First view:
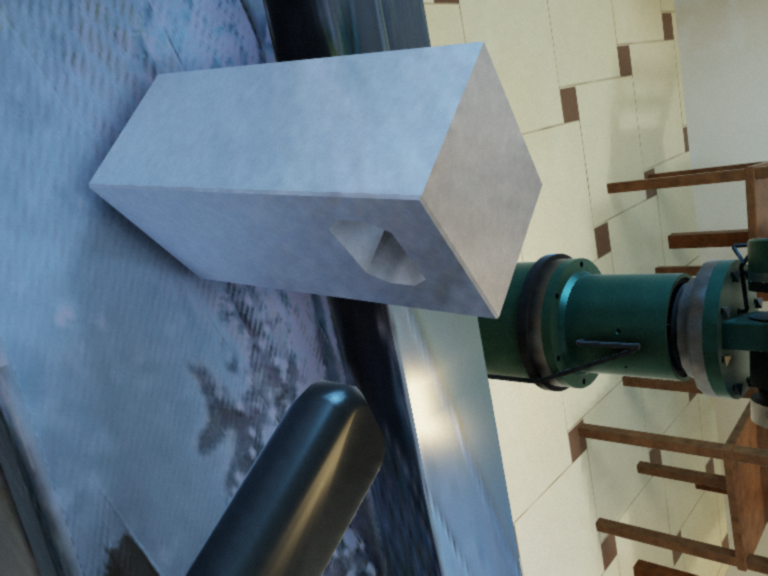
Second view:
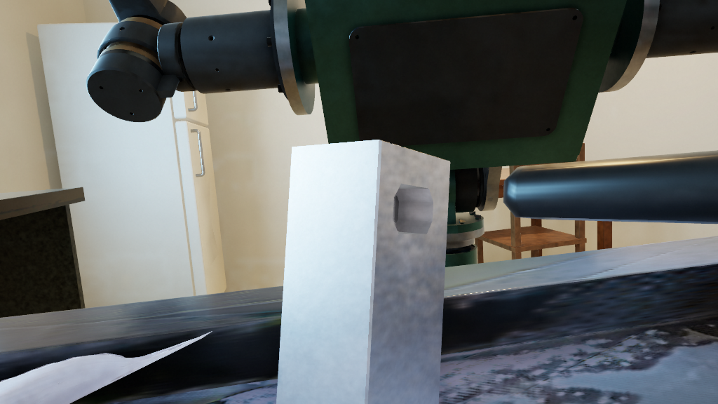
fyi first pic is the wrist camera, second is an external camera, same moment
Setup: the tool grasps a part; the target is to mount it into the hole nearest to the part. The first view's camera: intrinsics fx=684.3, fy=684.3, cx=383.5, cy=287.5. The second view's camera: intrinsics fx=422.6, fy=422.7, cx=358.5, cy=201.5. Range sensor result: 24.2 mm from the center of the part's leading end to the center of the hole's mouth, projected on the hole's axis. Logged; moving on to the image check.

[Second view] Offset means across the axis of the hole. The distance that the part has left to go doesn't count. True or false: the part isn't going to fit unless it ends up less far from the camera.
True
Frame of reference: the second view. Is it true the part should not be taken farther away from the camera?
Yes
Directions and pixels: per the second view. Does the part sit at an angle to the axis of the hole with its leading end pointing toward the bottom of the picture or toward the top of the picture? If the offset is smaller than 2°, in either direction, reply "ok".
ok
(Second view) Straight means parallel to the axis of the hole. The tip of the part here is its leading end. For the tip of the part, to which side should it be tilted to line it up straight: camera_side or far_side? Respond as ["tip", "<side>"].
["tip", "camera_side"]
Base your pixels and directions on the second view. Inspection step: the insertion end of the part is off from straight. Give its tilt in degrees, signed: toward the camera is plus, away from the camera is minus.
-16°
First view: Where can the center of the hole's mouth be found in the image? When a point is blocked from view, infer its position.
(378, 254)
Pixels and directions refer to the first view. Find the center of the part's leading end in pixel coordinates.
(355, 402)
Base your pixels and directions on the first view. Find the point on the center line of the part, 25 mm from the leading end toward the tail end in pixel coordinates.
(266, 552)
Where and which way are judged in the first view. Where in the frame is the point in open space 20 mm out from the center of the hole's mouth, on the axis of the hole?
(332, 363)
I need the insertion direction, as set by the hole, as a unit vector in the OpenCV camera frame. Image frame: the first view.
[0.35, -0.86, 0.38]
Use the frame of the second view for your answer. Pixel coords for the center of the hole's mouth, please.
(414, 210)
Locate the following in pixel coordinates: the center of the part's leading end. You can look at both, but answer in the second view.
(515, 194)
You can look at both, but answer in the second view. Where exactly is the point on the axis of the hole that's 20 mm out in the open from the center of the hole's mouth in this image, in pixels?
(491, 213)
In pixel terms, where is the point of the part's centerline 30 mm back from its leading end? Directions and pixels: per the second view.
(674, 190)
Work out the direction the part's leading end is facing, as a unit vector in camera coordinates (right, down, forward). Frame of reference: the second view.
[-0.58, 0.01, 0.81]
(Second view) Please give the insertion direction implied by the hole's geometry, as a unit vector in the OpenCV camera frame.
[-0.78, -0.02, 0.62]
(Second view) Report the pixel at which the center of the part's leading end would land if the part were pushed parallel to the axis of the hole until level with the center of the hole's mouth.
(421, 193)
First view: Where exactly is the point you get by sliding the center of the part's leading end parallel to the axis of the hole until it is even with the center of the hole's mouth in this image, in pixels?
(409, 267)
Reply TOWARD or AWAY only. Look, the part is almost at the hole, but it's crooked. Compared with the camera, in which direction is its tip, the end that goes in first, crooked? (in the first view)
AWAY
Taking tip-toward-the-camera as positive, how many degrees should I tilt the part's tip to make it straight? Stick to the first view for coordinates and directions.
14 degrees
